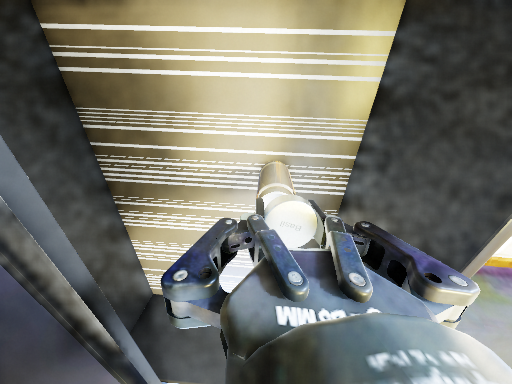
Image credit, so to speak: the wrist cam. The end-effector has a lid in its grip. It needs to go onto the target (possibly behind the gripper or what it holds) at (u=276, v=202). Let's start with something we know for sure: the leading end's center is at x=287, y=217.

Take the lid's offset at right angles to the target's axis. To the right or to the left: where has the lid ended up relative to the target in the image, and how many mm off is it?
To the right, 9.3 mm
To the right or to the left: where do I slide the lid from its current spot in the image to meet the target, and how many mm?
To the left, 9.3 mm
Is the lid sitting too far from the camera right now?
No
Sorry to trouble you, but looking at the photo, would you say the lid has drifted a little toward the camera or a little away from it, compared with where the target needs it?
toward
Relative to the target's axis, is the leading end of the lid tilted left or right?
Left
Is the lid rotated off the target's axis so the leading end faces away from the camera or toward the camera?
Away
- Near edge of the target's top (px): x=273, y=184
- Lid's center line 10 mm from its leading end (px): x=289, y=223
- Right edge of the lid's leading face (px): x=313, y=214
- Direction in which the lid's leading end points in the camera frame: [0.00, -0.33, 0.95]
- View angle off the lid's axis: 29°
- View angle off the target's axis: 32°
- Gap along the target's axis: 34.8 mm
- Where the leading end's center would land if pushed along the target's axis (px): x=284, y=197
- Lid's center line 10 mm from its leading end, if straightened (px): x=288, y=225
